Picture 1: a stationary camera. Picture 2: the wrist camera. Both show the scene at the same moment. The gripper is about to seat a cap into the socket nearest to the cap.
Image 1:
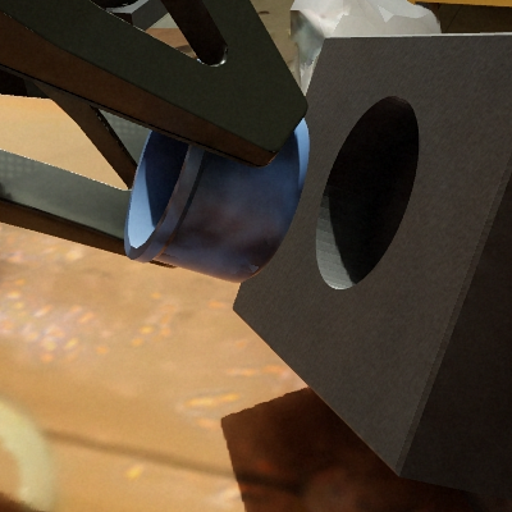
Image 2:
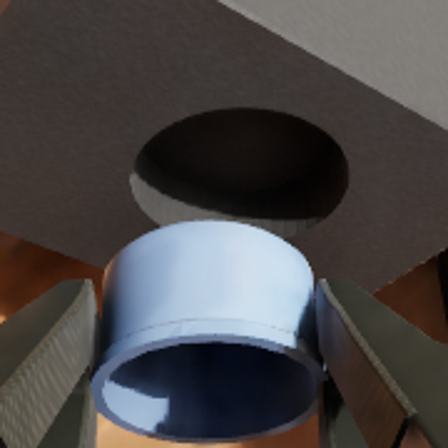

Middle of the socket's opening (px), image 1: (363, 191)
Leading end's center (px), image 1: (270, 196)
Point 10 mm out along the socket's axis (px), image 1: (313, 174)
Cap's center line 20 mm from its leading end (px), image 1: (161, 158)
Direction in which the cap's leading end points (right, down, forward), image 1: [0.87, 0.28, 0.40]
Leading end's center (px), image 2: (207, 275)
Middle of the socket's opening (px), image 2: (240, 183)
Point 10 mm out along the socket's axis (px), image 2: (241, 233)
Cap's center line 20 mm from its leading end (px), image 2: (209, 394)
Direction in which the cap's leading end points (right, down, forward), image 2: [-0.02, -0.79, 0.61]
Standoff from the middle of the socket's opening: 15.3 mm
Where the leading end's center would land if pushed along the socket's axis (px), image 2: (207, 196)
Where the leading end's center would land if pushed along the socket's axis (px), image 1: (347, 221)
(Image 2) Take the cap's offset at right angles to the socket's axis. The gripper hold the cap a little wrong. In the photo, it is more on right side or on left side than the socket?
Left side
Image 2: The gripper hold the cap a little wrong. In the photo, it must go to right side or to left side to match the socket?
Right side
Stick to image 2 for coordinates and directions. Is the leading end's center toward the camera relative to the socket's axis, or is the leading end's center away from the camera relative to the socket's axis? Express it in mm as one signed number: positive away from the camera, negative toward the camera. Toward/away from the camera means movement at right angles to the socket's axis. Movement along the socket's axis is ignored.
3.4
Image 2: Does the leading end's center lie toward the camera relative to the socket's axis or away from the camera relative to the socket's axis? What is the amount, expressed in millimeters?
Away, 3.4 mm
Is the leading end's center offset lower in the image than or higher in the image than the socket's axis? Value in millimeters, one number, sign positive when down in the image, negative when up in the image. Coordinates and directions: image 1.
5.9
